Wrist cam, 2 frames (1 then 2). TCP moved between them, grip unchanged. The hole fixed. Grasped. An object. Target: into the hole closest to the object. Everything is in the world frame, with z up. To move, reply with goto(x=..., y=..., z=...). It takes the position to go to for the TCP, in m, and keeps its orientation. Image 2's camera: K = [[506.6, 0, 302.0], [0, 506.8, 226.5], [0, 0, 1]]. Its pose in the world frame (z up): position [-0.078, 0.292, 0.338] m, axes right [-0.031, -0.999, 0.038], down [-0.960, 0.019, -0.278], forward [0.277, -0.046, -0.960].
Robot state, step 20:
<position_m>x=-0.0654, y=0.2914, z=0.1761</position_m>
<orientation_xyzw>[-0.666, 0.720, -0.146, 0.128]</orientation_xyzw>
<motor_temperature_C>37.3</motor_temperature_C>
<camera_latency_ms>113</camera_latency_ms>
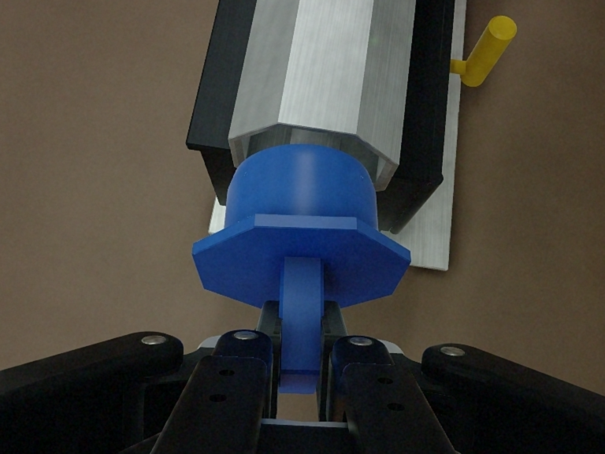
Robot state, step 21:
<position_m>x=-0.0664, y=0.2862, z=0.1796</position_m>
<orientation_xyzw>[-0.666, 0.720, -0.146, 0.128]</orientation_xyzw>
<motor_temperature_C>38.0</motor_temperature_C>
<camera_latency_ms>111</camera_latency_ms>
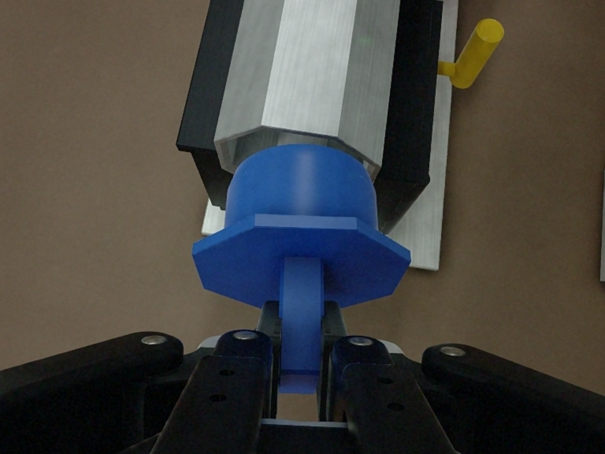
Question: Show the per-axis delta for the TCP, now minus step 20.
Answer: x=-0.0010, y=-0.0052, z=0.0035

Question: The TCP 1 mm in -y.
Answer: goto(x=-0.0664, y=0.2852, z=0.1796)
